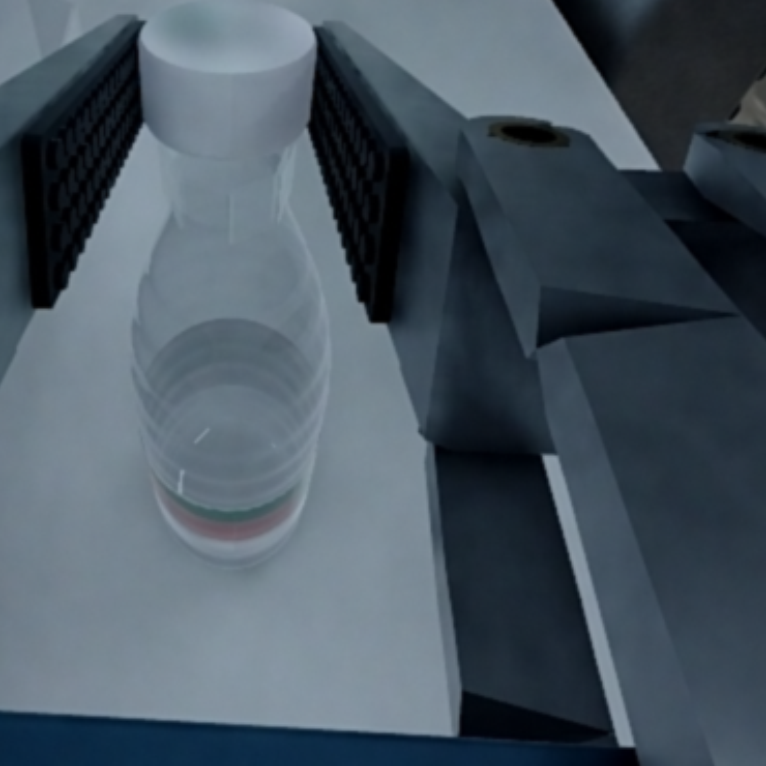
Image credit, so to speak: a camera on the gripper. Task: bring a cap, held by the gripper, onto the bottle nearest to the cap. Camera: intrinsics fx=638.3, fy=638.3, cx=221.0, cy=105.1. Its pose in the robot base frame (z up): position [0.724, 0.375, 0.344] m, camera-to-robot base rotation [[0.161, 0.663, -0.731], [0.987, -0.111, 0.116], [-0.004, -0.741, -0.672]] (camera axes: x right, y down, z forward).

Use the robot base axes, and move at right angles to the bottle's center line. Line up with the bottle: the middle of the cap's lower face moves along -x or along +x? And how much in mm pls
+x, 3 mm

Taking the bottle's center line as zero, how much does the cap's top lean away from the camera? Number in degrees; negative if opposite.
11

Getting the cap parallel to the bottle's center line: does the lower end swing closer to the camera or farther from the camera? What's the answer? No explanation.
farther

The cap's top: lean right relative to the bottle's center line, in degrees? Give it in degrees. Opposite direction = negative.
1

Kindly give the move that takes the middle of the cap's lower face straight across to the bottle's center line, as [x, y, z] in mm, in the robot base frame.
[3.0, -0.3, 0.0]

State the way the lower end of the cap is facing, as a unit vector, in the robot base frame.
[0.19, -0.05, -0.98]

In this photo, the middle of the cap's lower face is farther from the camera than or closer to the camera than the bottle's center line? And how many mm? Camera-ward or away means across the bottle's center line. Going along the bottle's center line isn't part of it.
farther, 3 mm
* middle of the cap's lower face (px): (225, 116)
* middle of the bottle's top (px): (226, 142)
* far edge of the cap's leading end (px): (225, 76)
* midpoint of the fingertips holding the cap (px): (228, 70)
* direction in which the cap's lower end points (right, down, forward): [-0.02, 0.86, 0.52]
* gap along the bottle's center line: 4 mm
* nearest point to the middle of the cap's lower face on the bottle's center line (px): (226, 126)
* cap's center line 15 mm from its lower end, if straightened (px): (226, 56)
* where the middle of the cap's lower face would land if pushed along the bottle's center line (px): (225, 131)
